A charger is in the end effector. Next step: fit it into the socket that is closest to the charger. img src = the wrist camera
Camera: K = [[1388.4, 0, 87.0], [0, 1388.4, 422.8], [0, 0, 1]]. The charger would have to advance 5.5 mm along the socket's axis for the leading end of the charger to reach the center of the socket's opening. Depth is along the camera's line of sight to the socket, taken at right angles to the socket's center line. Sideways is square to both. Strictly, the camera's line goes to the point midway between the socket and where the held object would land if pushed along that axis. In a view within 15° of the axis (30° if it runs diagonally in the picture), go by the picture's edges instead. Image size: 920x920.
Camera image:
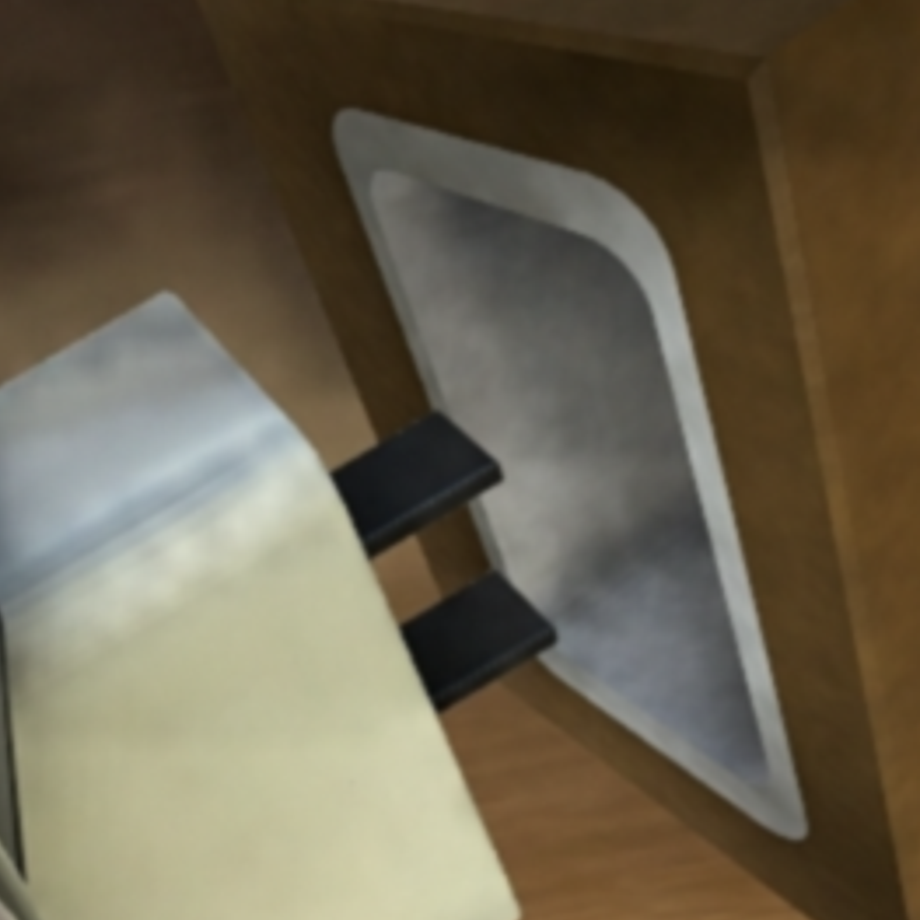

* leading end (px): [500, 526]
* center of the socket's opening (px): [570, 487]
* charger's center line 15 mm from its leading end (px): [261, 669]
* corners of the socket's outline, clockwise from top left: [355, 159], [637, 251], [779, 806], [529, 631]
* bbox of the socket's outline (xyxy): [355, 159, 779, 806]
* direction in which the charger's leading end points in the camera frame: [0.86, -0.51, 0.04]
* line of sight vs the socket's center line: 66°
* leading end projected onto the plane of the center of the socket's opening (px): [578, 469]
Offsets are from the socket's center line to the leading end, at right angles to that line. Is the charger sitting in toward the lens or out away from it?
in
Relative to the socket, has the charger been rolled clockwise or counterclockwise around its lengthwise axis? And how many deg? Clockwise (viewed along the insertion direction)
3° clockwise
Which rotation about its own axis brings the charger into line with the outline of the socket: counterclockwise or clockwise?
counterclockwise
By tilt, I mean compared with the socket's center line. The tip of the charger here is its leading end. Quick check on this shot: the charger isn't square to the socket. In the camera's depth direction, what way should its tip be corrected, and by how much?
Away from the camera, 6°
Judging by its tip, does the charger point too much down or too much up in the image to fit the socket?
down
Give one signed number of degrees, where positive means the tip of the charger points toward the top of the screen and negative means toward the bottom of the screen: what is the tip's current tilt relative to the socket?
-6
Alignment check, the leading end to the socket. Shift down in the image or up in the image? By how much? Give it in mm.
0.5 mm down
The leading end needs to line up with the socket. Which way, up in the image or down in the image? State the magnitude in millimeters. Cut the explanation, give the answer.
0.5 mm down
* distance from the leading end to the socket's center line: 2.4 mm
